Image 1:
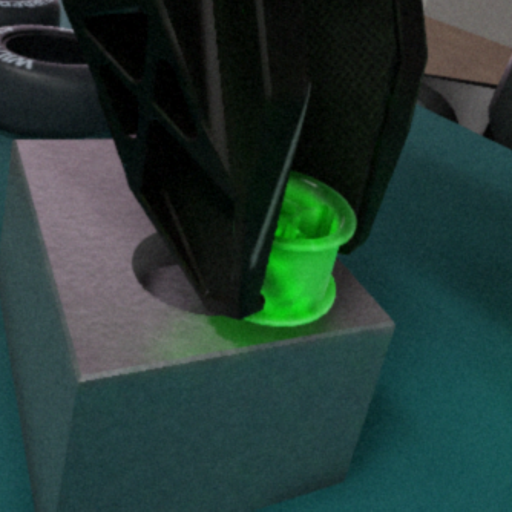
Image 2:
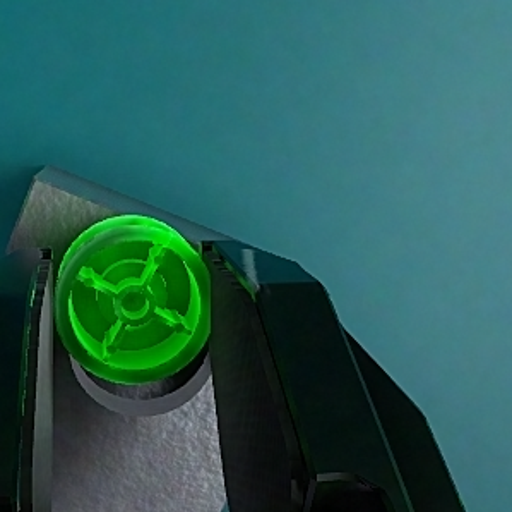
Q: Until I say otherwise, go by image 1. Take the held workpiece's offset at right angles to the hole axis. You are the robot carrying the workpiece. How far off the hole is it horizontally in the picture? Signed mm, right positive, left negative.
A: +9 mm

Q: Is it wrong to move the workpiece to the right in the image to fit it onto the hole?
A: Yes

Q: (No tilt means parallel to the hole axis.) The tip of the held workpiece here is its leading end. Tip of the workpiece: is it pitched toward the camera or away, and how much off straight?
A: Away, 2°

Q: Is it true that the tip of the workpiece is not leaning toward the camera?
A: Yes

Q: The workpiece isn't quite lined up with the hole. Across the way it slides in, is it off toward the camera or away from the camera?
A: toward
